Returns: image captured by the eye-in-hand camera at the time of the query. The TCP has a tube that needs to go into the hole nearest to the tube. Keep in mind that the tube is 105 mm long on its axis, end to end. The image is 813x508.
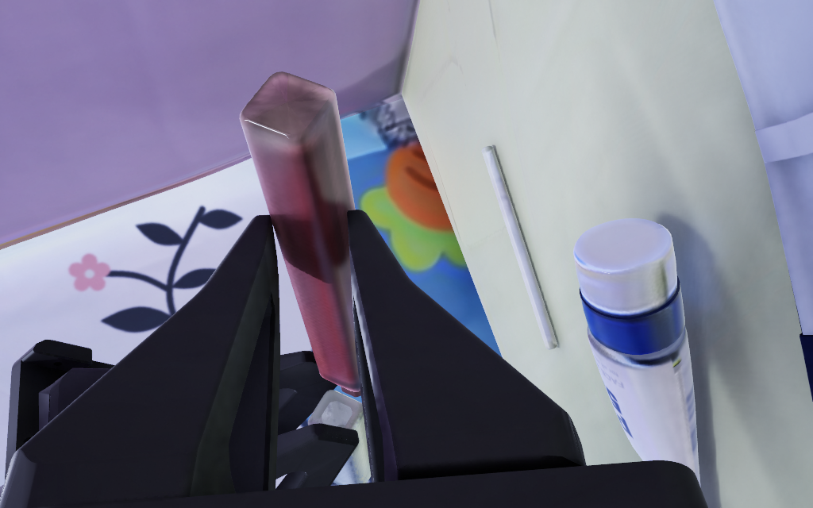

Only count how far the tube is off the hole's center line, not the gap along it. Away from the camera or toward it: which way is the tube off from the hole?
away
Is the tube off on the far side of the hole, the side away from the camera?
Yes
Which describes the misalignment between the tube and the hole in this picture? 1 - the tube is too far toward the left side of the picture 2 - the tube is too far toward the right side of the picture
2
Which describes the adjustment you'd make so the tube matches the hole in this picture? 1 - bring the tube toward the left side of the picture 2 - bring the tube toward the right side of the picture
1
